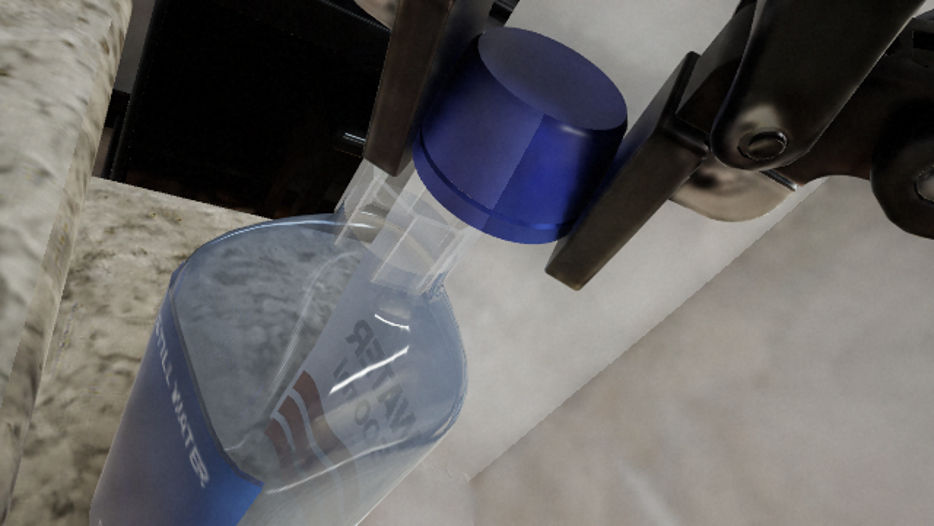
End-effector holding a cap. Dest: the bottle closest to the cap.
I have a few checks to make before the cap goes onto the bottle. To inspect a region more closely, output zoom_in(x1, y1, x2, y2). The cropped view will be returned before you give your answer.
zoom_in(190, 10, 620, 440)
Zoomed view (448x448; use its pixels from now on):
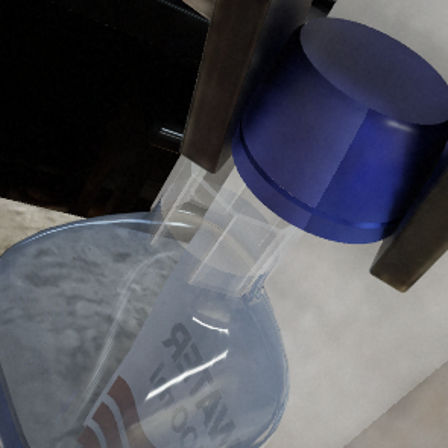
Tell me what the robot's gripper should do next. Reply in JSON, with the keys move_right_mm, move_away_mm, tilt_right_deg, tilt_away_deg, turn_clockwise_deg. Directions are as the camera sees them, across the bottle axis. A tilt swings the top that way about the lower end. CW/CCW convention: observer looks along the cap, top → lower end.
{"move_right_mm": -9.0, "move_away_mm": 2.3, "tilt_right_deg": 7, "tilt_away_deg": 9, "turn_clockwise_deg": 0}
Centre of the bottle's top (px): (252, 180)
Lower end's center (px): (319, 177)
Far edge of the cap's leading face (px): (343, 135)
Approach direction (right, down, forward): [-0.53, 0.65, 0.55]
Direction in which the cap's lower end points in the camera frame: [-0.37, 0.63, 0.68]
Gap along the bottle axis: 9.4 mm
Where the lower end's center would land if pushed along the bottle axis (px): (289, 215)
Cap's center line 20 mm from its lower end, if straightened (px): (392, 80)
